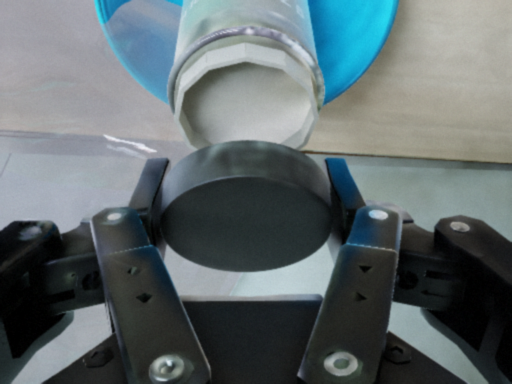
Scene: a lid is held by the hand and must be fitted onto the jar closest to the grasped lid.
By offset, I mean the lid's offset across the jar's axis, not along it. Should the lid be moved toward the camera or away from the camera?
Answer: toward the camera
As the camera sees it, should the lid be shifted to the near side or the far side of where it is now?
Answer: the near side
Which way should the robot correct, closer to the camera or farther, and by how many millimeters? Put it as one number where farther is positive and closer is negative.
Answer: -14 mm
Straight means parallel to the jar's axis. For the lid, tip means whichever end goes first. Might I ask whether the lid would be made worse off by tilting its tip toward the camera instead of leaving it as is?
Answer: Yes
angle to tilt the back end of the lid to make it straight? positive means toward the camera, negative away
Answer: +4°
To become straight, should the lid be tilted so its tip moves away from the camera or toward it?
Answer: It should be tilted so its tip moves away from the camera.
